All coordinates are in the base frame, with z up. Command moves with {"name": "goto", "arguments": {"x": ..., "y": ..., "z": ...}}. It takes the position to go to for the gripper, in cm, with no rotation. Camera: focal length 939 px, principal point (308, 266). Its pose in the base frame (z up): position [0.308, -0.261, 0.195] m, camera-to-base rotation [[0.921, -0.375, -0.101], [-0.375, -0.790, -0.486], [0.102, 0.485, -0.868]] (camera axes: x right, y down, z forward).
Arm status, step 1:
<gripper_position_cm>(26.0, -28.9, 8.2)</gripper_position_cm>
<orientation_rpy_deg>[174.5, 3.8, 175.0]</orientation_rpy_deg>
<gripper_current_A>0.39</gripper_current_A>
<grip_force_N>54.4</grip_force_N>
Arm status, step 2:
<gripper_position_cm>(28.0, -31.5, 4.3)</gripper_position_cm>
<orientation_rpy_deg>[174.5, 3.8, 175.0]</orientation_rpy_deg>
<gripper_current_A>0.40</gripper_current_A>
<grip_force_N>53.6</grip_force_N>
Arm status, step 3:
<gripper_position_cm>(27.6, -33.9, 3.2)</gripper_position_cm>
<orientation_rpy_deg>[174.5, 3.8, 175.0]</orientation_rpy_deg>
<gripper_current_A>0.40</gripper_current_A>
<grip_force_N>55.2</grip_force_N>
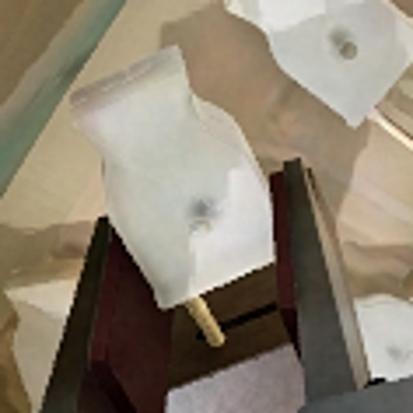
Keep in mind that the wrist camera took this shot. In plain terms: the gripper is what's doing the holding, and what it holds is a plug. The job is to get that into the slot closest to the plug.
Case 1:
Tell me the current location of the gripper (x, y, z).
(27.6, -33.9, 3.2)
